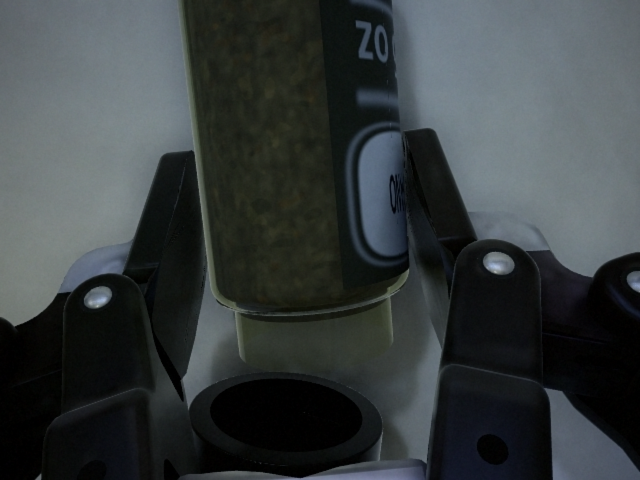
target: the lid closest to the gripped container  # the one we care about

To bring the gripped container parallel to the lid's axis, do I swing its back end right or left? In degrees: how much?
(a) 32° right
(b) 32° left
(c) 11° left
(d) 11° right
d
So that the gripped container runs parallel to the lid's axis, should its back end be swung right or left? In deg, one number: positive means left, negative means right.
-11
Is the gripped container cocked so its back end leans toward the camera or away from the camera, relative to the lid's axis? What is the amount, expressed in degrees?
1° away
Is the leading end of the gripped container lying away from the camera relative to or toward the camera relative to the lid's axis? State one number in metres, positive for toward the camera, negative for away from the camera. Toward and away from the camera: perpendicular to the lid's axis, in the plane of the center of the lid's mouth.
0.000
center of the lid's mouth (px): (287, 409)
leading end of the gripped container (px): (316, 342)
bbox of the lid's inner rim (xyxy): [209, 378, 361, 452]
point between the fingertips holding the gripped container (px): (302, 170)
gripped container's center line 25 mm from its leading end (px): (306, 233)
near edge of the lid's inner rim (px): (281, 451)
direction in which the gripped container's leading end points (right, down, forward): [0.09, 0.99, 0.13]
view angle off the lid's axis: 63°
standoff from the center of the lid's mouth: 0.017 m
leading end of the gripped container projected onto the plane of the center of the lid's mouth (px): (309, 412)
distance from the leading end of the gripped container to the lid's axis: 0.005 m
